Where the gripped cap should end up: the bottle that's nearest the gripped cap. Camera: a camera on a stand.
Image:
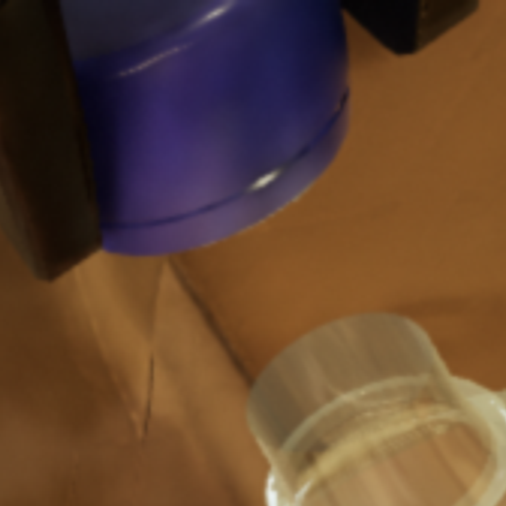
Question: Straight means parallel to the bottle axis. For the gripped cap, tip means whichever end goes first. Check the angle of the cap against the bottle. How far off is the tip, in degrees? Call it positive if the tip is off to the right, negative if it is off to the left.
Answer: -10.9°
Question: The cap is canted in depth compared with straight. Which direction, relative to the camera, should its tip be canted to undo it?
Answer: Toward the camera
